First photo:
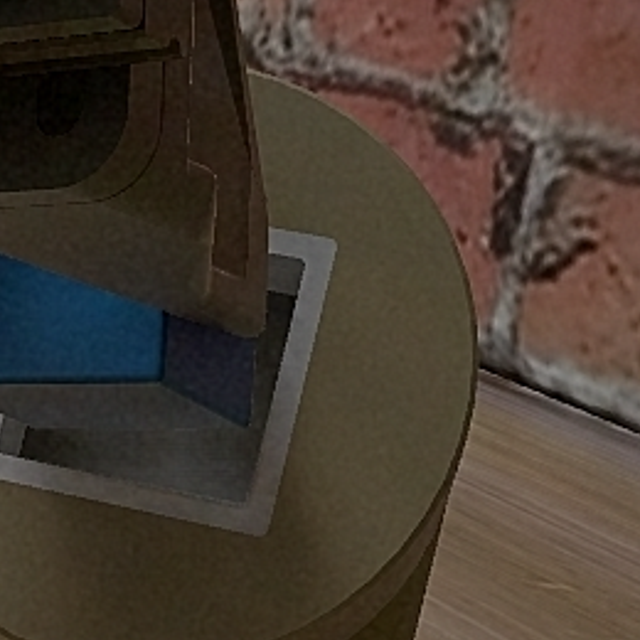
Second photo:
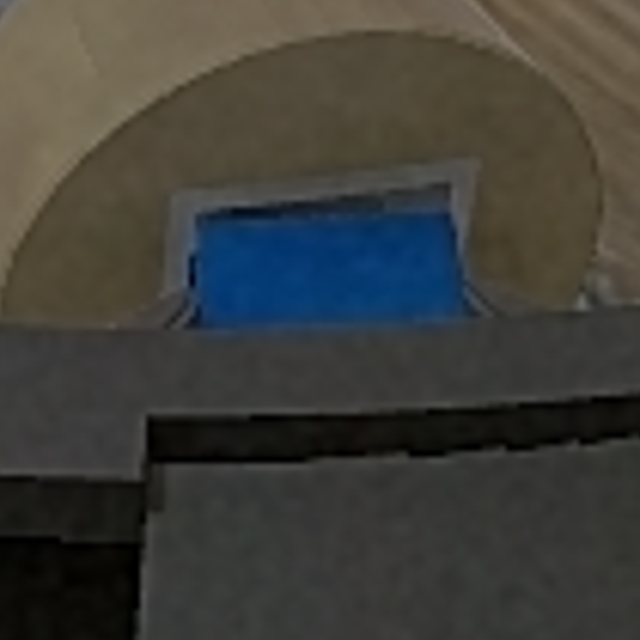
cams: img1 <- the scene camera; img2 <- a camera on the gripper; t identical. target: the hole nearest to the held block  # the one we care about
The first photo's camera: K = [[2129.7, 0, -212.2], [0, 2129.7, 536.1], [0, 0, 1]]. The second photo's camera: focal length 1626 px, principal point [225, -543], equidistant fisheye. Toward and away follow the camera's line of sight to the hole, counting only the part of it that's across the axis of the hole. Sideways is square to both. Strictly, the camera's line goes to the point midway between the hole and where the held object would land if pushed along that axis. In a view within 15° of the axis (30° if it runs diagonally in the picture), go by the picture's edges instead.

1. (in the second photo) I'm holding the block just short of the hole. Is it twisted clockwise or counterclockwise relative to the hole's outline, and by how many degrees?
Counterclockwise, 9 degrees.
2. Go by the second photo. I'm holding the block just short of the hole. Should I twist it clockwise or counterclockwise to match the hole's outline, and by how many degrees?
Clockwise, 9 degrees.
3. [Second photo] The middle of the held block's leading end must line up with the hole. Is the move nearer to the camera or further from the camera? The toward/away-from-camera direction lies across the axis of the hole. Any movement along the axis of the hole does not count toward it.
further
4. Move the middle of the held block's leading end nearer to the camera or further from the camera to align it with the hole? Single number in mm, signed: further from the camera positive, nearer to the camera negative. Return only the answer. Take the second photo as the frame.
3.3
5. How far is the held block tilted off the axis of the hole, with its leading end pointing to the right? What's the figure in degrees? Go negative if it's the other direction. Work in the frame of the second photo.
18
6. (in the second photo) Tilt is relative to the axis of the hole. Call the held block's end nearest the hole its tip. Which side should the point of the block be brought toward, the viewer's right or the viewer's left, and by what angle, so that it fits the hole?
The viewer's left, 18°
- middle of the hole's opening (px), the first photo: [148, 356]
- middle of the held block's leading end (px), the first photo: [148, 315]
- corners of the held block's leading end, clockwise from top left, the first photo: [51, 208], [269, 194], [252, 429], [32, 429]
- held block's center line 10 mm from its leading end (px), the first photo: [111, 293]
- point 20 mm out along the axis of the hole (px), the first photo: [133, 307]
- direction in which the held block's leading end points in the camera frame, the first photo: [0.53, 0.14, 0.84]
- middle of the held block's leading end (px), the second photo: [327, 303]
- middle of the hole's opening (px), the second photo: [313, 302]
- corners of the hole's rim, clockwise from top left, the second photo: [196, 211], [453, 181], [416, 378], [175, 413]
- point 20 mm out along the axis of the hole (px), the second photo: [383, 421]
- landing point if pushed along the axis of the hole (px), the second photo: [312, 277]
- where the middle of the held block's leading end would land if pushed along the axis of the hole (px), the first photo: [151, 326]
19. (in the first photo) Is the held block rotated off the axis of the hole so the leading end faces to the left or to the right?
right
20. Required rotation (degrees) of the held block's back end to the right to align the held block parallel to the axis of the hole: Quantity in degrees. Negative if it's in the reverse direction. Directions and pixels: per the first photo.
18
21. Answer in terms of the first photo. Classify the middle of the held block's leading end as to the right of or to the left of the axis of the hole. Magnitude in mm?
right, 1.2 mm
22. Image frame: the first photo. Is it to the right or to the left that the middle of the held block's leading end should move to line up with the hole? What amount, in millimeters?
left, 1.2 mm
